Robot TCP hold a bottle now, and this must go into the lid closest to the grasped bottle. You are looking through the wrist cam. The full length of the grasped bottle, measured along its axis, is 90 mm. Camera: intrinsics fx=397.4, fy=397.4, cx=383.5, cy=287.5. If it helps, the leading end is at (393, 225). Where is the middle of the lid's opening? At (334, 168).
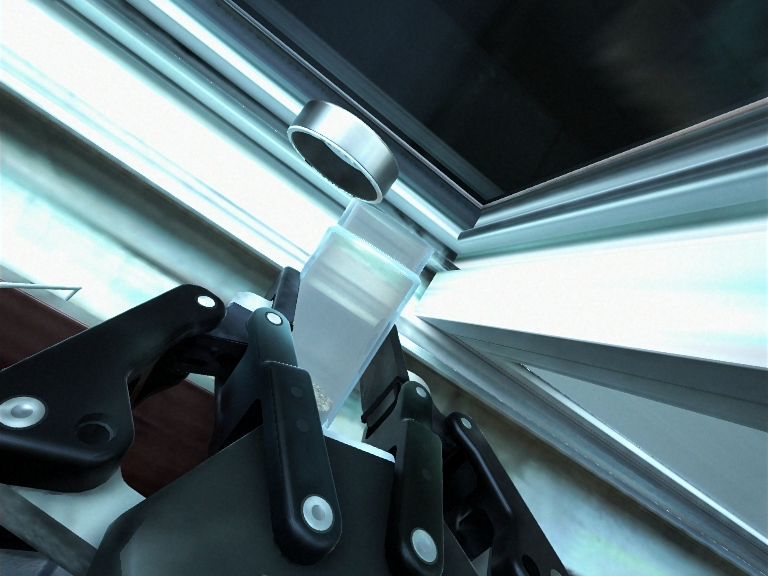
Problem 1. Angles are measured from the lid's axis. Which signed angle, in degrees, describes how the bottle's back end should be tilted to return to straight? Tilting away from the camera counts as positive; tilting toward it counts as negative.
-8°
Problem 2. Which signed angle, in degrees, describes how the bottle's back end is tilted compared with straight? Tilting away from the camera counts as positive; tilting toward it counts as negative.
+8°
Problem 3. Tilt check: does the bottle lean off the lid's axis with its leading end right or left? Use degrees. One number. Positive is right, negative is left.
-3
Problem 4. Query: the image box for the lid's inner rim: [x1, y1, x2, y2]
[291, 130, 377, 201]
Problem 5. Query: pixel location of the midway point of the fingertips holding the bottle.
(331, 311)
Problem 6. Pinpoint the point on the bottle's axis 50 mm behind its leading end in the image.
(328, 330)
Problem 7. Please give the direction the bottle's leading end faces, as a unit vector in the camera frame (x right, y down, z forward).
[0.53, -0.85, -0.04]
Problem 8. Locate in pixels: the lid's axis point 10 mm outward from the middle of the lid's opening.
(320, 189)
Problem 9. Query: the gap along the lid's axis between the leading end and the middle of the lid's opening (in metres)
0.0053 m
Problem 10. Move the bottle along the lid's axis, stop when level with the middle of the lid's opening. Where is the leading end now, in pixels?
(400, 214)
